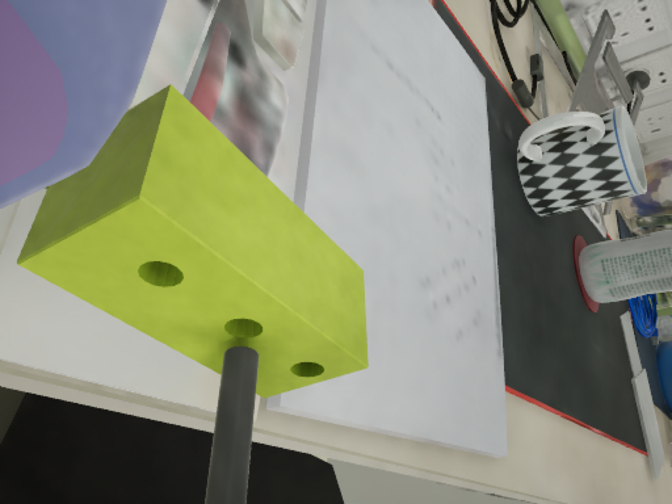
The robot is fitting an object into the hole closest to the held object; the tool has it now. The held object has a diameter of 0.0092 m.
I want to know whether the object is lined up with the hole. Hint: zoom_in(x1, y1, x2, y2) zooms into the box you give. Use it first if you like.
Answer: zoom_in(160, 274, 390, 504)
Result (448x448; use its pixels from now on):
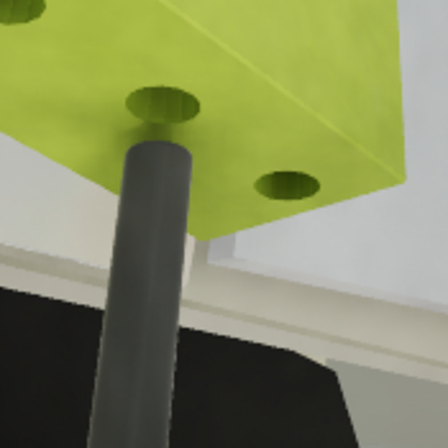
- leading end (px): [159, 152]
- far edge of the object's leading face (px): [158, 167]
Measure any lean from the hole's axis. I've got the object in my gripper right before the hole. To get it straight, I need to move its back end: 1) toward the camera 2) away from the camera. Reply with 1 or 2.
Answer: 1
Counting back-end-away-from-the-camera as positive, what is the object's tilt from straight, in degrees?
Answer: 2 degrees
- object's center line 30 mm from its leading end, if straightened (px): [136, 381]
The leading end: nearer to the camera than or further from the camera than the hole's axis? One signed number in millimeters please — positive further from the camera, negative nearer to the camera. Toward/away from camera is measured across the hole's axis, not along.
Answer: 8
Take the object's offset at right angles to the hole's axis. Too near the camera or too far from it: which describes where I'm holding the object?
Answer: Too far from it.
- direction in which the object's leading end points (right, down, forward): [0.00, -0.81, 0.59]
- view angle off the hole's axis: 60°
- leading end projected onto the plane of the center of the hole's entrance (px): [161, 133]
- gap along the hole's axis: 3 mm
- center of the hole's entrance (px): [163, 105]
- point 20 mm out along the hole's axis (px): [148, 251]
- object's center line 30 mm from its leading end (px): [134, 384]
